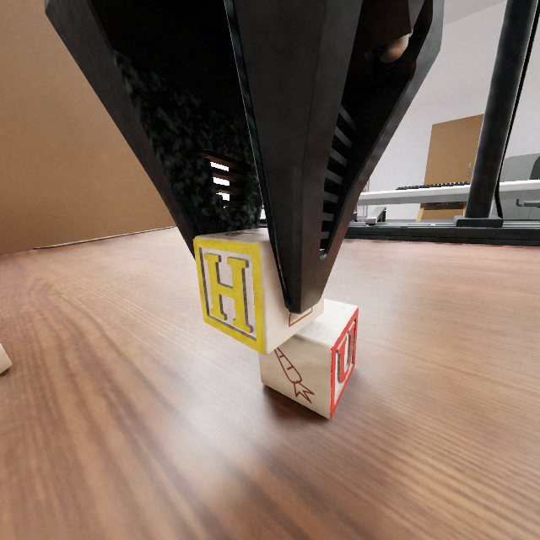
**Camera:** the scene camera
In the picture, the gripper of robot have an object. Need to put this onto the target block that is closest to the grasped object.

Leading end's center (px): (264, 318)
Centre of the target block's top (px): (308, 312)
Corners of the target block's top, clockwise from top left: (253, 321), (293, 290), (359, 304), (332, 348)
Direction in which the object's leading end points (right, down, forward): [0.04, 0.96, 0.26]
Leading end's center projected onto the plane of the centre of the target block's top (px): (265, 327)
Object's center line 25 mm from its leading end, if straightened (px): (257, 247)
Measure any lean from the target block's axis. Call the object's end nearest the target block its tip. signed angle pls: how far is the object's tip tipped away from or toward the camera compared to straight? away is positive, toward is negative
-3°
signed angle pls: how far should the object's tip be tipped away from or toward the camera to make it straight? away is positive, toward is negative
+3°
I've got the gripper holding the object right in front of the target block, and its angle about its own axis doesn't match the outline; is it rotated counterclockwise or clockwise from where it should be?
It's rotated 6° clockwise from where it should be.
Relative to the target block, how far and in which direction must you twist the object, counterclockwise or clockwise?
Twist it 6° counterclockwise.
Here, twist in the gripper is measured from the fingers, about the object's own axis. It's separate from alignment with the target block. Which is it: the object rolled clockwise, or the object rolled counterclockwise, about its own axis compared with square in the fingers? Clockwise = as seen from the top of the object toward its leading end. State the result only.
Clockwise
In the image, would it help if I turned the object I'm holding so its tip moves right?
Yes
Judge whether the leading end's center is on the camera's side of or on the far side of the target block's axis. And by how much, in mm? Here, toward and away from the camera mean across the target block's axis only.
Camera's side, 8.5 mm
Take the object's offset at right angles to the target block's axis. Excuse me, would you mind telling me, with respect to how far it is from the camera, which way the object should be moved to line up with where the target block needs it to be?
Farther from the camera
